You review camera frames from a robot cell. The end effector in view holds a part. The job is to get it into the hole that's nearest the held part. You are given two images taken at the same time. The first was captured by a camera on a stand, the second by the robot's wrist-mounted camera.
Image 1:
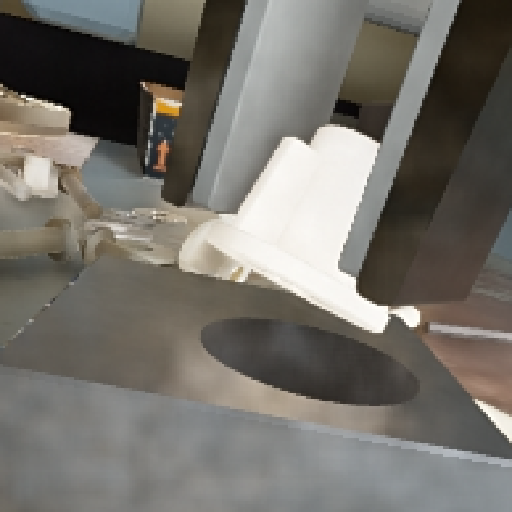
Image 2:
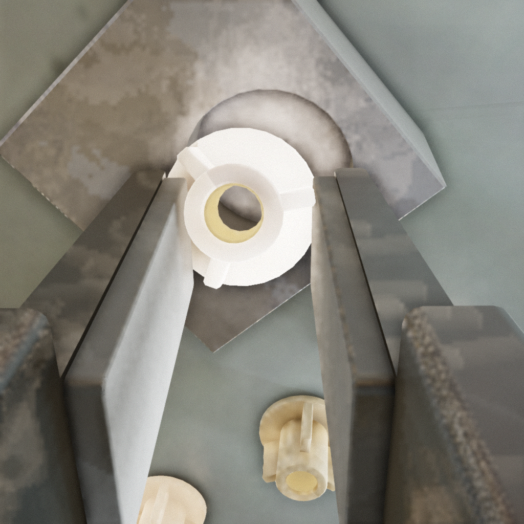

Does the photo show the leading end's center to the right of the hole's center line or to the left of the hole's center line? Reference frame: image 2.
left
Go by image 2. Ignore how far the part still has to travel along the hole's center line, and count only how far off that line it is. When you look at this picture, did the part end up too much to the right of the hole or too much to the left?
left
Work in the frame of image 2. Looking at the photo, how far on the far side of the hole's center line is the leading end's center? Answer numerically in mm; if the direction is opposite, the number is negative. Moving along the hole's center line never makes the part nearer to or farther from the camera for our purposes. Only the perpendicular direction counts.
3.3
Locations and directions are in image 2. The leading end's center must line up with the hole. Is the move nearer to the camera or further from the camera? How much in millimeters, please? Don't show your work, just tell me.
3.3 mm nearer
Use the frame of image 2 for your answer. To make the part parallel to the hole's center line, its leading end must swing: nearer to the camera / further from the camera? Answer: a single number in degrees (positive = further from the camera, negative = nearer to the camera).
-20.9
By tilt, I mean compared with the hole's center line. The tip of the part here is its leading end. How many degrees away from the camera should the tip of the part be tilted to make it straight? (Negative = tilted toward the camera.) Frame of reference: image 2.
-20.9°
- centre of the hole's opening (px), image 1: (309, 356)
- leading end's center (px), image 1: (291, 287)
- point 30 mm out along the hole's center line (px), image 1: (372, 110)
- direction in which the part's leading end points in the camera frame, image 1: [-0.48, 0.88, -0.01]
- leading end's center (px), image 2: (241, 207)
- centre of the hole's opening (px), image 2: (267, 174)
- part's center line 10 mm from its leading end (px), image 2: (237, 210)
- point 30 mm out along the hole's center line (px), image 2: (244, 260)
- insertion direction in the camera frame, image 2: [0.10, -0.47, 0.88]
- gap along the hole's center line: 8.0 mm
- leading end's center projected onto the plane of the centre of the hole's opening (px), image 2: (247, 188)
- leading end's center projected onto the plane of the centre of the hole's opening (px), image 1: (277, 348)
